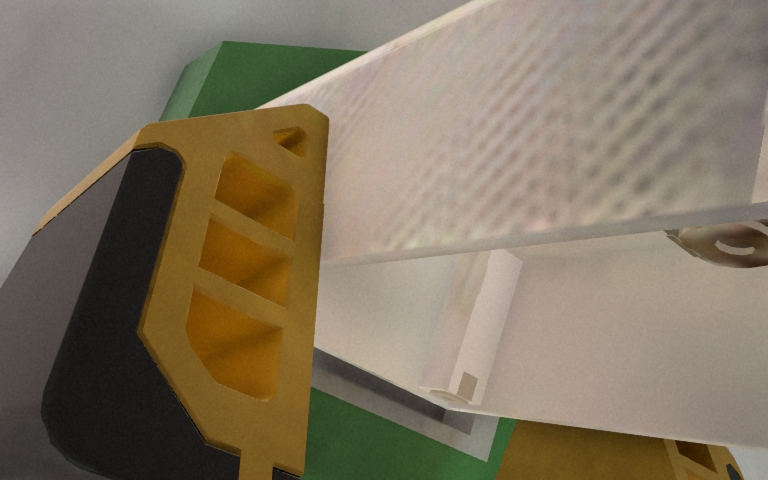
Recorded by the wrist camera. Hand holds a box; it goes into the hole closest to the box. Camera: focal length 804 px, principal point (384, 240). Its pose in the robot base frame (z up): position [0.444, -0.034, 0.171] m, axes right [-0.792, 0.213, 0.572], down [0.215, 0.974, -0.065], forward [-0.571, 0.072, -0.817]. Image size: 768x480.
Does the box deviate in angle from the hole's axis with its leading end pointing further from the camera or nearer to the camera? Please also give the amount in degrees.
further, 1°
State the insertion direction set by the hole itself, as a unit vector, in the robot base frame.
[0.00, 0.00, -1.00]
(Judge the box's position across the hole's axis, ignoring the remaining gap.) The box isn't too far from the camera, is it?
No, it isn't.
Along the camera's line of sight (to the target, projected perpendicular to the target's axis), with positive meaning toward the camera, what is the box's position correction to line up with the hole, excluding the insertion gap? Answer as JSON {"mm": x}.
{"mm": -15.8}
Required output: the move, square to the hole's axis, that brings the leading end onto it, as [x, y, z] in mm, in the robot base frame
[-13.7, 10.9, 0.0]
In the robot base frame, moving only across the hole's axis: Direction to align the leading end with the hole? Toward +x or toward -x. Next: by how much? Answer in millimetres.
-x, 13.7 mm
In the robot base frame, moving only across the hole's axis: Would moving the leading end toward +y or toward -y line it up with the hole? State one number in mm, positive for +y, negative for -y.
10.9
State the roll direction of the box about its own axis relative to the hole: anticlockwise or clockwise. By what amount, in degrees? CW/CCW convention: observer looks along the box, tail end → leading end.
0°
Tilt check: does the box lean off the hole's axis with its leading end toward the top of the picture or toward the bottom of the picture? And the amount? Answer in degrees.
0°
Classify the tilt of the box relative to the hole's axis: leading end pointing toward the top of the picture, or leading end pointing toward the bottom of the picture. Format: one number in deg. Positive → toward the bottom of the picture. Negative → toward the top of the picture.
0
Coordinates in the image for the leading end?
(355, 269)
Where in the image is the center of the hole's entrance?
(386, 304)
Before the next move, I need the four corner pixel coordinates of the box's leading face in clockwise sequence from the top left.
(250, 108), (496, 261), (447, 409), (172, 280)
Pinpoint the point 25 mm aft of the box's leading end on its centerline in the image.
(430, 265)
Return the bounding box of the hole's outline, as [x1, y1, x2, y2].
[221, 154, 513, 435]
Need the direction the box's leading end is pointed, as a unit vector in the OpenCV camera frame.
[-0.56, 0.06, 0.83]
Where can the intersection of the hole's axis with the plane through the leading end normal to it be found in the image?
(418, 304)
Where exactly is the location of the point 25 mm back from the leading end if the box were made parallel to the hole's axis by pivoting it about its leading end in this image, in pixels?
(432, 264)
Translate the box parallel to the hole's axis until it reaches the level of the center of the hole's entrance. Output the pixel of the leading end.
(325, 271)
